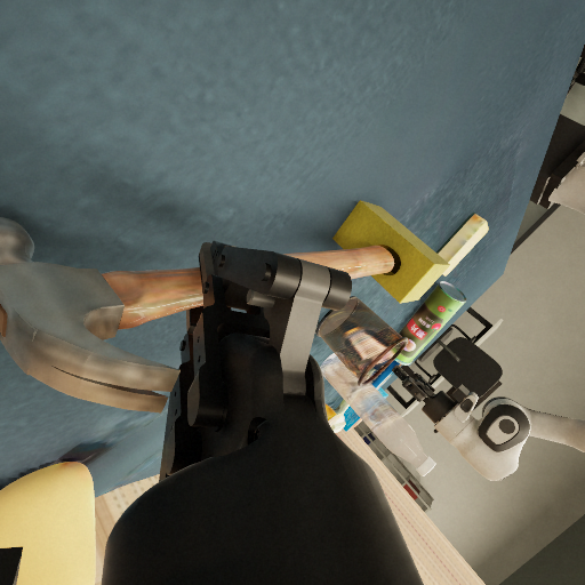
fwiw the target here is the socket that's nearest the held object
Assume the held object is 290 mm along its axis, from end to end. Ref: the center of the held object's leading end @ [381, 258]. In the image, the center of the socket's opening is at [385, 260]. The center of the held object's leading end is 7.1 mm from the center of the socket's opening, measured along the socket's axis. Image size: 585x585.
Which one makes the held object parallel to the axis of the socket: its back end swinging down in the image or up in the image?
Up

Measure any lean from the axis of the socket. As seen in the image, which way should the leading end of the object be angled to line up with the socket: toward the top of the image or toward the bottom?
bottom

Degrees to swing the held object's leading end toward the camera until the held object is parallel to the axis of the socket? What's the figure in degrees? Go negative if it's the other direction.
-0.8

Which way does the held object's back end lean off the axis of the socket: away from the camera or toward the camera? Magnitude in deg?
0.8° away

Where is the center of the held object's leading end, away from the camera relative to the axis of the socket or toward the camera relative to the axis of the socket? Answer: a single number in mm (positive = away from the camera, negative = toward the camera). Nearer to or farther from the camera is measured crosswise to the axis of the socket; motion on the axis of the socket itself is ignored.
0.9
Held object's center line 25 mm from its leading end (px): [368, 260]
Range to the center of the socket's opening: 36.5 cm
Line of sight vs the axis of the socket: 23.5°
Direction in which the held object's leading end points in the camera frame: [0.62, -0.14, 0.77]
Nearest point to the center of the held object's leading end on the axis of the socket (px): [381, 259]
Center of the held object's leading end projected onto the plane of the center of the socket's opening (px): [384, 259]
